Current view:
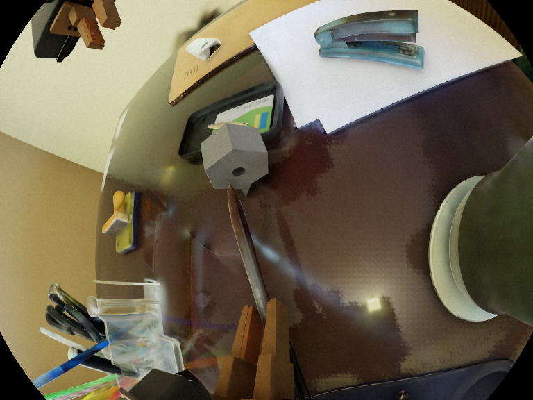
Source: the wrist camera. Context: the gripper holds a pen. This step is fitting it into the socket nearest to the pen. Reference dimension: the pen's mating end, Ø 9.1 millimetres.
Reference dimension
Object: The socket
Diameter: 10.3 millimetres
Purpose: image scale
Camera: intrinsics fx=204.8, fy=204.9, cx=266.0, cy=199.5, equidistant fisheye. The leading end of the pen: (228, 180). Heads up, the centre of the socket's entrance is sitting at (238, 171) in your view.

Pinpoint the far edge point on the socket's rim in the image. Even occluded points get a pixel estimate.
(239, 175)

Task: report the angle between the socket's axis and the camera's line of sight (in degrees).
54.4

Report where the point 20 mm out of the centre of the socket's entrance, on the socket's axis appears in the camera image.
(245, 194)

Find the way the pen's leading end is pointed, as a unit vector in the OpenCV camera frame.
[-0.30, -0.86, 0.41]

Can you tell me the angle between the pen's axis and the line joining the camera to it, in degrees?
57.1

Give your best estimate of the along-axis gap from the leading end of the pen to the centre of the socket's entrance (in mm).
2.3

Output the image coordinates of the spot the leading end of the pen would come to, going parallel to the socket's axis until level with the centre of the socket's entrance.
(227, 177)

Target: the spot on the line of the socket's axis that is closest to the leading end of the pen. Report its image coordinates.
(239, 174)

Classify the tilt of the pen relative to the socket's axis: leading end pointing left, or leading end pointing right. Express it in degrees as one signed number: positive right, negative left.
-0.2

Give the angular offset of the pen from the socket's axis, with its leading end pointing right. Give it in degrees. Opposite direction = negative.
-0.2

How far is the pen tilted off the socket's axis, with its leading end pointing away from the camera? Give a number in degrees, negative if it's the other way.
-1.2

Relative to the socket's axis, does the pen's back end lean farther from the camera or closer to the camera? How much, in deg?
1.2 degrees farther

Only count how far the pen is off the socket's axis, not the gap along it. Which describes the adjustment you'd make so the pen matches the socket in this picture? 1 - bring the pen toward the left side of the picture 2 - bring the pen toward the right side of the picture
2

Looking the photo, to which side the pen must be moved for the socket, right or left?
Right
